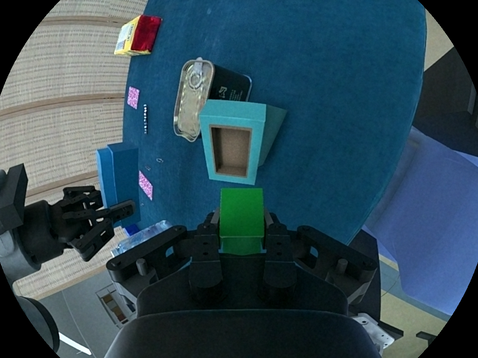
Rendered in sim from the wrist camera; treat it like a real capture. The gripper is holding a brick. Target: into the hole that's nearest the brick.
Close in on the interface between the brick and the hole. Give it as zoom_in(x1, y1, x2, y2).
zoom_in(130, 70, 350, 290)
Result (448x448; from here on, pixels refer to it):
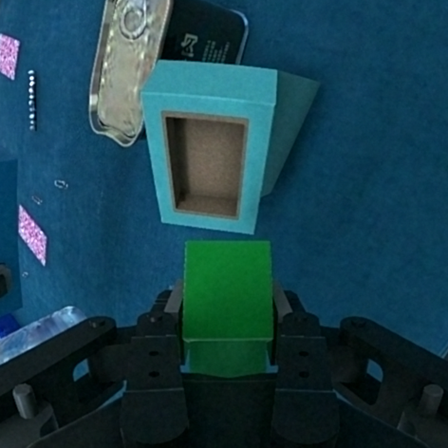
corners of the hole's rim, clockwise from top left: (165, 116), (244, 124), (236, 216), (175, 209)
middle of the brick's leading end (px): (227, 263)
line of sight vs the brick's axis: 74°

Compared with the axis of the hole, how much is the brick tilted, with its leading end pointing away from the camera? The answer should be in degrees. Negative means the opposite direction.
-12

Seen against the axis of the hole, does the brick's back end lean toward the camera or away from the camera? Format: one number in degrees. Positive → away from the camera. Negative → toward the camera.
12

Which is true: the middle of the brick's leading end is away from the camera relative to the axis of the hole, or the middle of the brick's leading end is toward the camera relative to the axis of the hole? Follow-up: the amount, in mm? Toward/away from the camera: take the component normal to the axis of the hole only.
9.2 mm away

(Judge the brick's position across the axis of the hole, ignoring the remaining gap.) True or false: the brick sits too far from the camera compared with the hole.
True

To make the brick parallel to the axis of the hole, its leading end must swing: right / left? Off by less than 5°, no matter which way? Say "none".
right
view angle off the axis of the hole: 47°
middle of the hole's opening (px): (205, 172)
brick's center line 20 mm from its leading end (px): (227, 308)
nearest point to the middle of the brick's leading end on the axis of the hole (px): (187, 245)
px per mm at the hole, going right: 2.0
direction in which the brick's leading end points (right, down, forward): [0.01, -0.92, 0.38]
